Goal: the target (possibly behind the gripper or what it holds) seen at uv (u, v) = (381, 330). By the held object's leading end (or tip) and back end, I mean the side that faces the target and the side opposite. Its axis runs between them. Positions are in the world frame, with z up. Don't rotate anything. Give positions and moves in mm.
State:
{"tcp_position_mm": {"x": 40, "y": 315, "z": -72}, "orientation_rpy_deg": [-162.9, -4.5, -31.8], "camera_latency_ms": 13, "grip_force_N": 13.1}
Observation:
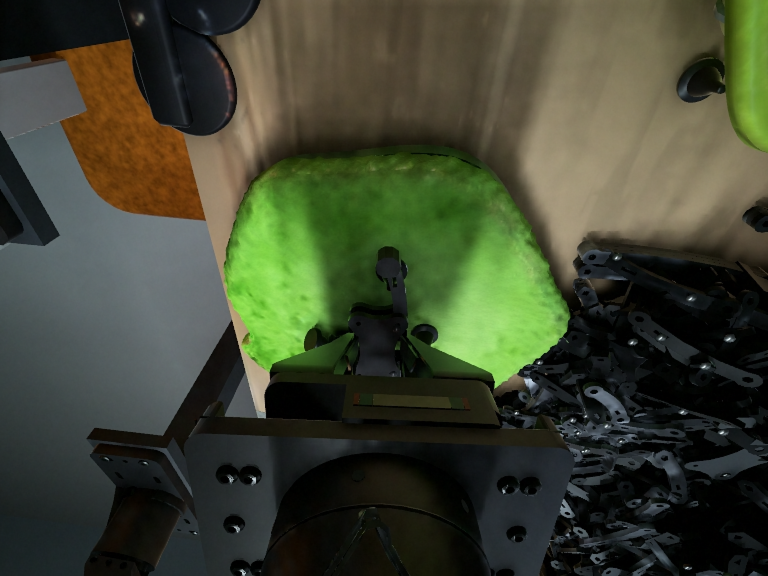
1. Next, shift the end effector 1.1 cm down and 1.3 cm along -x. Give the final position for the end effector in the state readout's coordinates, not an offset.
{"x": 27, "y": 315, "z": -83}
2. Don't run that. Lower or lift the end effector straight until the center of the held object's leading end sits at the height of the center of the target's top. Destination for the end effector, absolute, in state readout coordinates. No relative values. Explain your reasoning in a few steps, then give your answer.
Now at {"x": 40, "y": 315, "z": -72}
Move by {"x": 0, "y": 0, "z": -13}
x: 40 + 0 = 40
y: 315 + 0 = 315
z: -72 - 13 = -85
So: {"x": 40, "y": 315, "z": -85}
